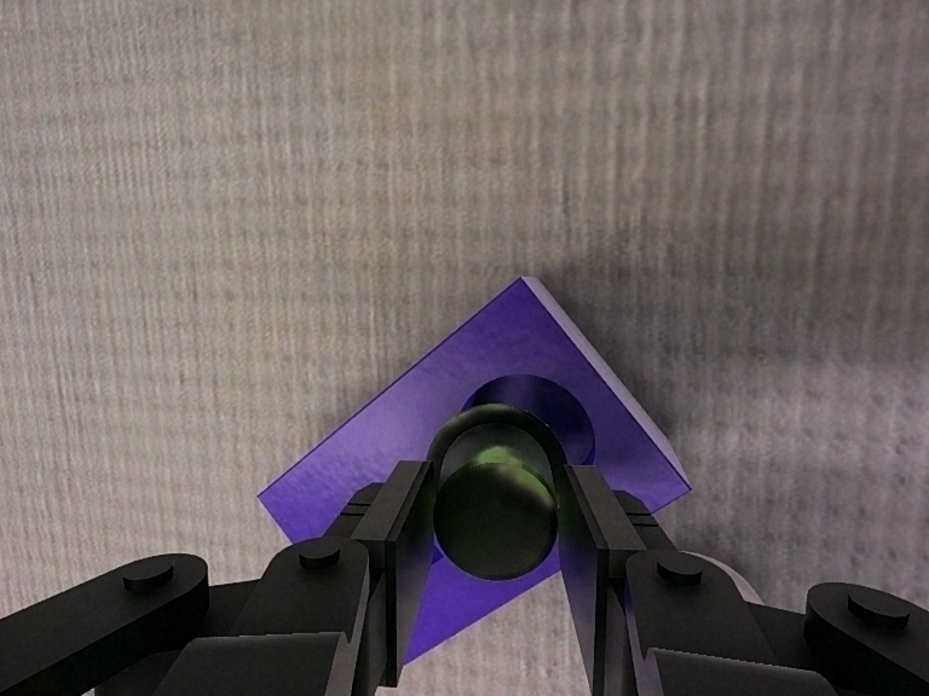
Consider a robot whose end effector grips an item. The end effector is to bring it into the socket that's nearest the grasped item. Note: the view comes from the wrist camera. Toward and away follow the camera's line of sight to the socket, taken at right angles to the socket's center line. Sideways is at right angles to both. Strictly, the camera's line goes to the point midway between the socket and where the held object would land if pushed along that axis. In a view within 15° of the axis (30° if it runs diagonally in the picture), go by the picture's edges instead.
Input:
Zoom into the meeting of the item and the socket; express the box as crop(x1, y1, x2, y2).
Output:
crop(340, 370, 650, 680)
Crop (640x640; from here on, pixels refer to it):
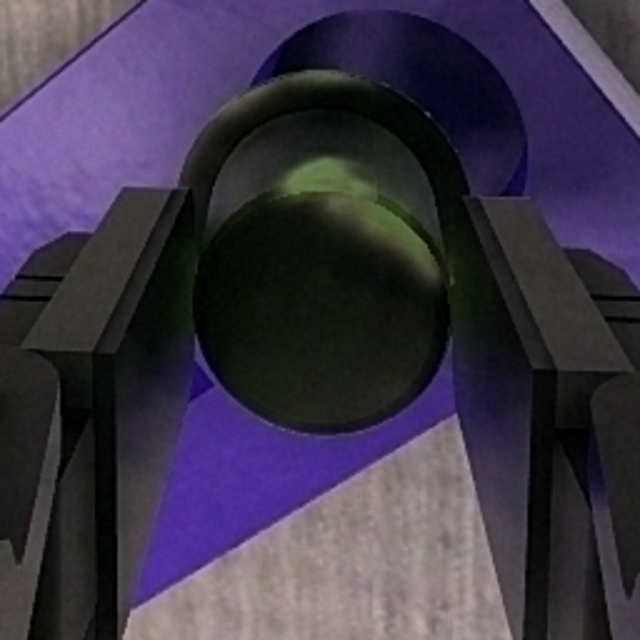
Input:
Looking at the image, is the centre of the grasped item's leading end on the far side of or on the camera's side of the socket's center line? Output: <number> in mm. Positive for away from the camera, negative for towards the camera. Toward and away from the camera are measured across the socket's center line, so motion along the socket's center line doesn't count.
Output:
5.3
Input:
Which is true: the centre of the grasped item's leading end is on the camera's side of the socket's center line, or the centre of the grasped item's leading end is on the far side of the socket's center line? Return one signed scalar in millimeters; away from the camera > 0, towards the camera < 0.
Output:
5.3
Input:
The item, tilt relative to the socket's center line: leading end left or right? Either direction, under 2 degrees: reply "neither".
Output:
left
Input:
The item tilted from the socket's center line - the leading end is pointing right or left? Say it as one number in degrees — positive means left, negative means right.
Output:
8
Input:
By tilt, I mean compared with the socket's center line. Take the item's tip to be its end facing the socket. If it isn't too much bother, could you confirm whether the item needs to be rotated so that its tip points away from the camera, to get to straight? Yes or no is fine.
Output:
No
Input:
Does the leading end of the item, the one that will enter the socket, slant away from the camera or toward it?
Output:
away
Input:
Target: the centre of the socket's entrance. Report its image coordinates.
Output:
[378, 151]
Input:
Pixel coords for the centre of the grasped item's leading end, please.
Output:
[322, 214]
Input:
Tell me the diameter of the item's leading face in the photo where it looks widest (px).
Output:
296 px
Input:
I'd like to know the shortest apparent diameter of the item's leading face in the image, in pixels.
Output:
285 px
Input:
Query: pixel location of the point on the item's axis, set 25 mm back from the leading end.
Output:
[322, 300]
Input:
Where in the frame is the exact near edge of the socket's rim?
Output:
[437, 22]
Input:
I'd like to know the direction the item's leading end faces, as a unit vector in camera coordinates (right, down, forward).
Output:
[0.06, -0.07, 1.00]
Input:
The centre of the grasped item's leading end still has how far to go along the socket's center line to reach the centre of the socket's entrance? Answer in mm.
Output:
13.1 mm
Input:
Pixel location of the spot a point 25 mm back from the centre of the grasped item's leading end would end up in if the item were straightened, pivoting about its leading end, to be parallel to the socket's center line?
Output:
[273, 313]
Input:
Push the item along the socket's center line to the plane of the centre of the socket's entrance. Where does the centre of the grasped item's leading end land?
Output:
[340, 176]
